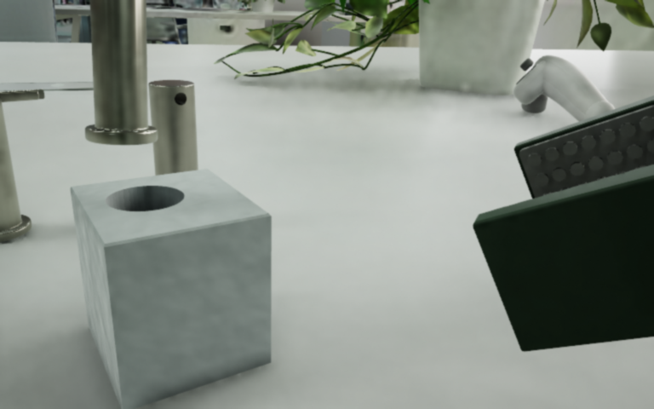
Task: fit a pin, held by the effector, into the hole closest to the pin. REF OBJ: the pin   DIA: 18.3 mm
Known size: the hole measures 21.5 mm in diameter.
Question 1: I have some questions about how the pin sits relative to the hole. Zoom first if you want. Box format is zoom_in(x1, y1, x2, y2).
zoom_in(0, 0, 300, 300)
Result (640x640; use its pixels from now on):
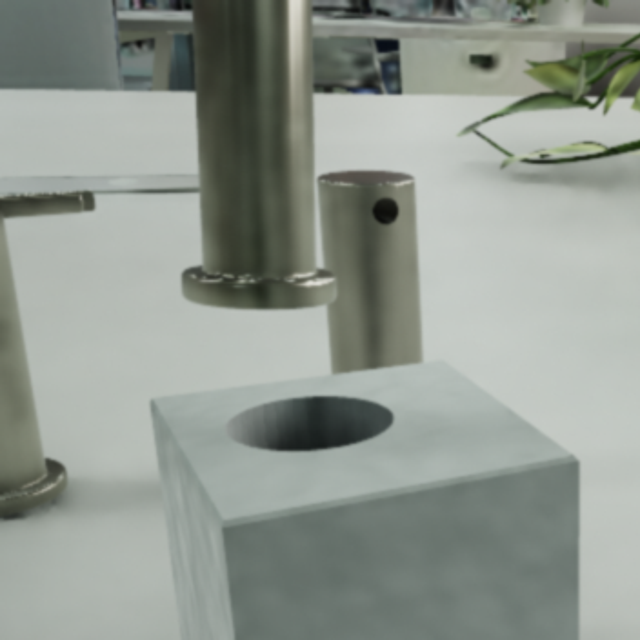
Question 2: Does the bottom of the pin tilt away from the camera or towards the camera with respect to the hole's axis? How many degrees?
5° towards
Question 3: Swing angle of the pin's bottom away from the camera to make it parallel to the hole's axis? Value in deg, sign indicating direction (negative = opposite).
5
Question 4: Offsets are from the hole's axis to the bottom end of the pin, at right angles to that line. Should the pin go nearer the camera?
No
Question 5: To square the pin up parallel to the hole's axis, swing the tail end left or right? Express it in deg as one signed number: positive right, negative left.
-4
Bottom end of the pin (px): [261, 299]
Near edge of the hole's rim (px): [314, 450]
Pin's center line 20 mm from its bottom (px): [256, 136]
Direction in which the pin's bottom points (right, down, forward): [-0.07, 0.97, 0.25]
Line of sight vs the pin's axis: 81°
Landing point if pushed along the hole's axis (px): [273, 428]
